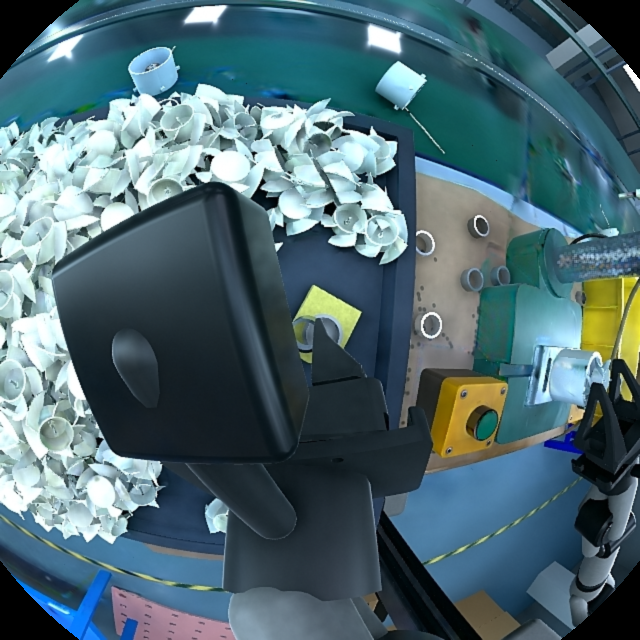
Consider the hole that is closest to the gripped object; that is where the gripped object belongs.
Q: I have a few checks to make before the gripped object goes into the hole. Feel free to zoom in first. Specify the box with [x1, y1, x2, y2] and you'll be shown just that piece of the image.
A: [240, 270, 360, 390]
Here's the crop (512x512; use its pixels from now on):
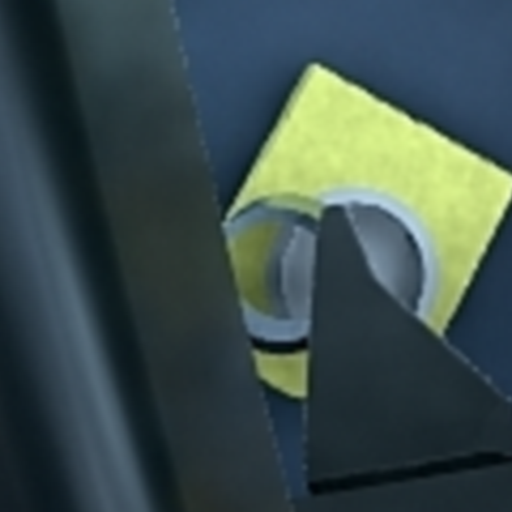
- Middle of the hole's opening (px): (353, 276)
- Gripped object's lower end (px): (288, 264)
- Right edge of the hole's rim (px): (424, 275)
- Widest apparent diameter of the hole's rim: 147 px
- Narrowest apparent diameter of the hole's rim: 143 px
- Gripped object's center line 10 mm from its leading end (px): (278, 280)
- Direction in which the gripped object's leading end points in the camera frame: [0.11, -0.20, 0.97]
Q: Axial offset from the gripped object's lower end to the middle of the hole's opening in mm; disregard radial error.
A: Unclear when looking along the axis: probably 3 to 24 mm. A look from the side would help.
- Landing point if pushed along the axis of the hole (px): (280, 261)
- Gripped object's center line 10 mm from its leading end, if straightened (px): (298, 267)
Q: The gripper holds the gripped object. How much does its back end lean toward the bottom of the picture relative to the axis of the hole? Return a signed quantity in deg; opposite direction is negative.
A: 11
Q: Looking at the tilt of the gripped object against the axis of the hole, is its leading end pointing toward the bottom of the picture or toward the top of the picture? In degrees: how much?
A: Up, 11°
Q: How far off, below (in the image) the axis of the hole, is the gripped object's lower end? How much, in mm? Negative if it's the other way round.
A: -2.6
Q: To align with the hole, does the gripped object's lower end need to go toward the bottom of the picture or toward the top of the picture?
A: Down
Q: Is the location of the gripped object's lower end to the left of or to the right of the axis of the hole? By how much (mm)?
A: Left, 12.8 mm
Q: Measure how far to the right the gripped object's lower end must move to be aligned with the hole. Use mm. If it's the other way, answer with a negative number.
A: 12.8
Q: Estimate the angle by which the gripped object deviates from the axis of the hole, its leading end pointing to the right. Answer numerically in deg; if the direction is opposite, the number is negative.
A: 17
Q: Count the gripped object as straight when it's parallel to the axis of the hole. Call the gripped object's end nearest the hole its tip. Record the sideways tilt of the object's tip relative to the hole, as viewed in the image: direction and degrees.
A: Right, 17°
